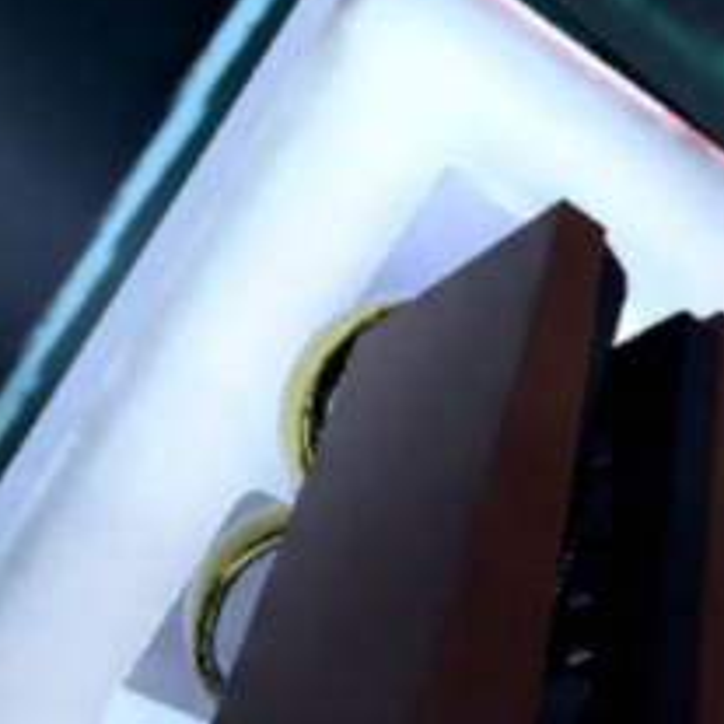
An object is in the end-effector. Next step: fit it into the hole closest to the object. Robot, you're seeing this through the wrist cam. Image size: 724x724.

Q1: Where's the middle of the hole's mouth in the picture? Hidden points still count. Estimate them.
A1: [488, 349]

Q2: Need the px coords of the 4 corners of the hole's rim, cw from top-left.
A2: [449, 154], [666, 297], [524, 529], [295, 405]

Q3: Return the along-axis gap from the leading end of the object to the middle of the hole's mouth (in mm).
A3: 3.9 mm

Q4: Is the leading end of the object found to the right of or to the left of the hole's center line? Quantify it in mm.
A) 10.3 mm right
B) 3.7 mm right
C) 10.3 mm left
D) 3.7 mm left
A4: C

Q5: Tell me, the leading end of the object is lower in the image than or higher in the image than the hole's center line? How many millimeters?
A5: Lower, 4.9 mm

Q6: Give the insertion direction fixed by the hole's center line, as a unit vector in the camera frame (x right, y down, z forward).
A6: [-0.34, -0.18, 0.92]

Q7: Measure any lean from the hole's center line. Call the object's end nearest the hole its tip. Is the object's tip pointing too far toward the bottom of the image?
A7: Yes

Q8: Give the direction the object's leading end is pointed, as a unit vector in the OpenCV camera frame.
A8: [-0.46, -0.06, 0.89]

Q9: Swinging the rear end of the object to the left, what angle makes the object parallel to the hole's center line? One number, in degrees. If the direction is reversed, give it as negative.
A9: +8

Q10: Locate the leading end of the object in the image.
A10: [397, 419]

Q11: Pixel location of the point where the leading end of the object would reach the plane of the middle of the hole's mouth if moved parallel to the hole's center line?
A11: [385, 407]
